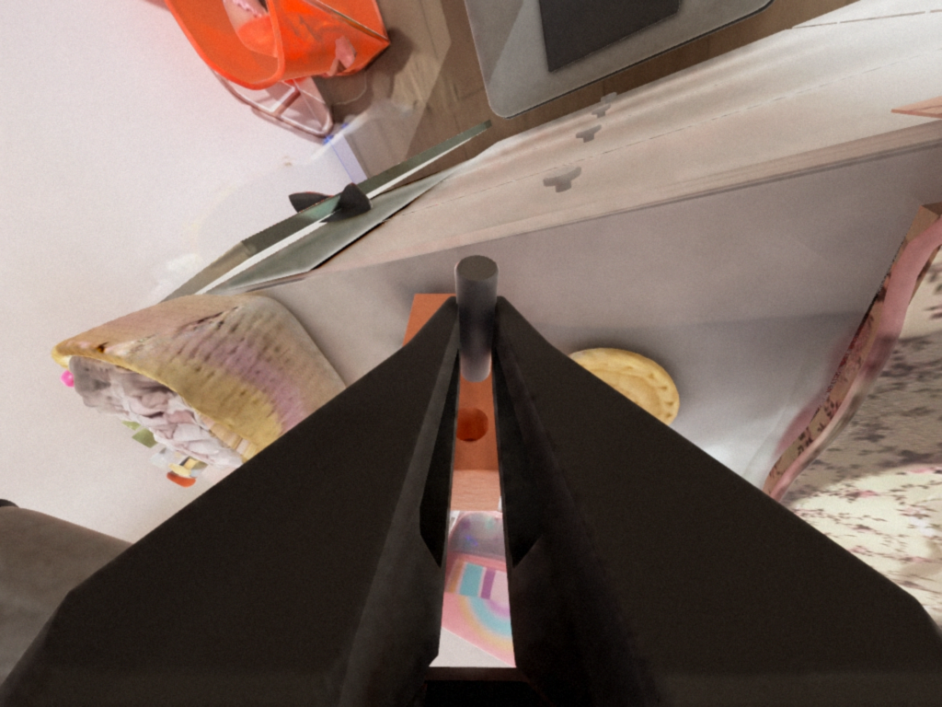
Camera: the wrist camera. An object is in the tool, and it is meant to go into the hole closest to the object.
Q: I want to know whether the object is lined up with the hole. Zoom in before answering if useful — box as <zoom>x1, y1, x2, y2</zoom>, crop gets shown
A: <zoom>350, 260, 580, 490</zoom>
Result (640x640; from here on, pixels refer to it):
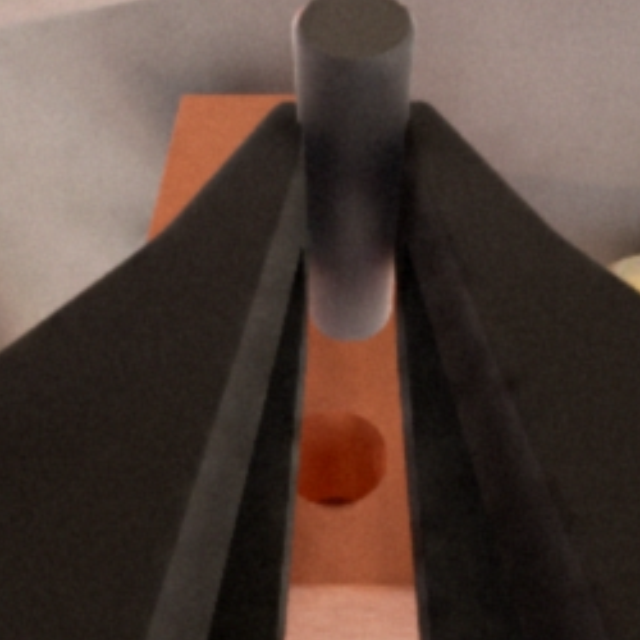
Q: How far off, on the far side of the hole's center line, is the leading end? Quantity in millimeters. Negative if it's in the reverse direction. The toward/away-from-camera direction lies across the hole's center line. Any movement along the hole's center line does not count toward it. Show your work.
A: Leading end at (349, 312), hole at (333, 456)
Gap along the axis ≈ 23.9 mm
Pushed straight in, it lands at (348, 417)
Its miss has a component of 38.1 px further from the camera
Scale that way ≈ 6.04 px/mm
Offset = 38.1 / 6.04 = 6.3 mm
=> 6.3
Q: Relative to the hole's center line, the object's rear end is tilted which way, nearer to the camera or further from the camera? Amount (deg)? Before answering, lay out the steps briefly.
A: If it were straight, the object would be seen about 40° from end-on
It's seen about 32° from end-on
Its rear end leans 40 - 32 = 8° nearer to the camera, so its leading end points further from the camera
=> 8° nearer
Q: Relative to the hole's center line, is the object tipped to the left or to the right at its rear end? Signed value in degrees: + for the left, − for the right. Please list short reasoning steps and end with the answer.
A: Leading end at (349, 312)
30 mm back along its center line: (352, 146)
If it were straight, that would be at (350, 117)
The difference has a component of 1.0 px to the right
At about 10.25 px/mm, that's 1.0 / 10.25 = 0.1 mm
Its rear end leans asin(0.1 / 30) = 0° that way
=> 0
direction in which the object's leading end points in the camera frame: [0.00, 0.58, 0.81]
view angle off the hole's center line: 30°
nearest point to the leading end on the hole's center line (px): (331, 352)
